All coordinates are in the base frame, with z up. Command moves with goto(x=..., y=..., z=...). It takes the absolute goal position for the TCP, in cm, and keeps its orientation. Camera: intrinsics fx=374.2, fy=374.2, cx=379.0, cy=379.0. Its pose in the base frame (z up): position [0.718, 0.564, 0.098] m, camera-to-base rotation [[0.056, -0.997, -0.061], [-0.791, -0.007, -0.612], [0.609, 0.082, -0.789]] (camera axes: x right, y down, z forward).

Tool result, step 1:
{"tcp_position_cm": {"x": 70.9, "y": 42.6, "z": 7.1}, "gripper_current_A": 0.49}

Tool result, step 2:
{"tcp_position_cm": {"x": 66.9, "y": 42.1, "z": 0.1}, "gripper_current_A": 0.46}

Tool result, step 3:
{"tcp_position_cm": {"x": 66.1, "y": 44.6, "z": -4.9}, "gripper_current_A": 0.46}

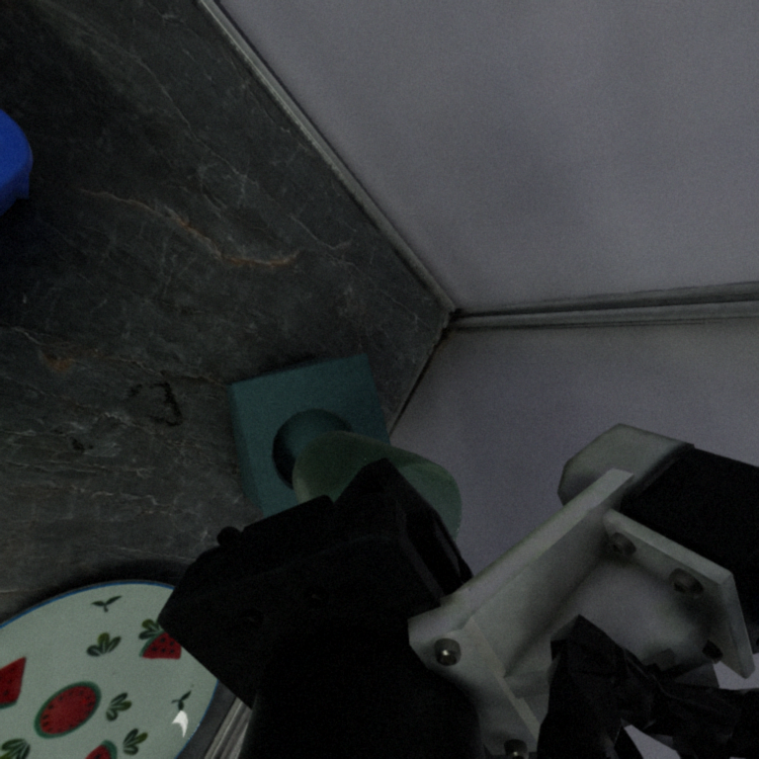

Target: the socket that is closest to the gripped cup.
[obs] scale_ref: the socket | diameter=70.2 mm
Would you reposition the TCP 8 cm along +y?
goto(x=66.1, y=52.6, z=-4.9)
